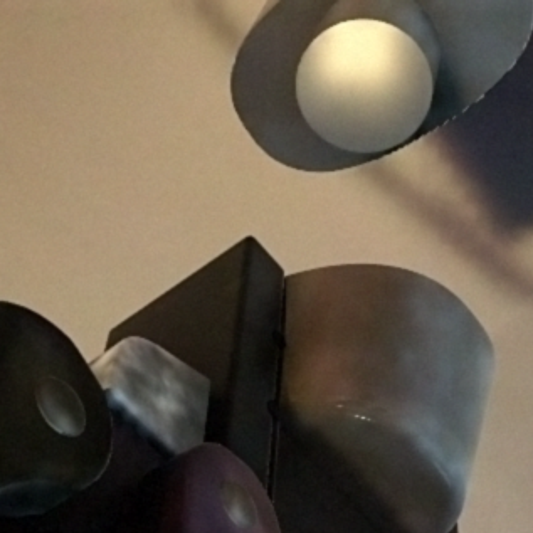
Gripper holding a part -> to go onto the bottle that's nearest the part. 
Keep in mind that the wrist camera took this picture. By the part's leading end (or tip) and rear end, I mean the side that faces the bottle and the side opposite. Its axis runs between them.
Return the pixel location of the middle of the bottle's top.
x=363, y=88
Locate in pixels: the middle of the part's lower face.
x=309, y=375
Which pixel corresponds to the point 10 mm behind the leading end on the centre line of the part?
x=287, y=438
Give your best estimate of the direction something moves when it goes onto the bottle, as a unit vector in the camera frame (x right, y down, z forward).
[0.20, -0.56, 0.80]
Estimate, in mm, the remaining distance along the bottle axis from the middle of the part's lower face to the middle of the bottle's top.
37.1 mm
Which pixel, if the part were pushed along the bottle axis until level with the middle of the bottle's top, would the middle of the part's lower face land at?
x=350, y=233
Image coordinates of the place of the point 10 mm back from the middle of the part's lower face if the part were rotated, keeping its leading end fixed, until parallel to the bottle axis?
x=296, y=424
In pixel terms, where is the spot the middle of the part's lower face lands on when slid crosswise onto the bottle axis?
x=322, y=210
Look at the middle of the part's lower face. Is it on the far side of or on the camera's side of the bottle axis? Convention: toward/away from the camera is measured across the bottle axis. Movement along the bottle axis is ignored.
Far side
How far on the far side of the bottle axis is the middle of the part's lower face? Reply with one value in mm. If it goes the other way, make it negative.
20.9
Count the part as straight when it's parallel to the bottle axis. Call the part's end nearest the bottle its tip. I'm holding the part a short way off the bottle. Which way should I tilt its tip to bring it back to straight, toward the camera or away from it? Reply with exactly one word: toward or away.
away
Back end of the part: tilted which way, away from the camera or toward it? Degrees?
Away from the camera, 13.4°
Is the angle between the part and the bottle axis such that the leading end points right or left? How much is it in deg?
Right, 2.4°
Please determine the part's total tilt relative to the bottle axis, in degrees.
13.6°
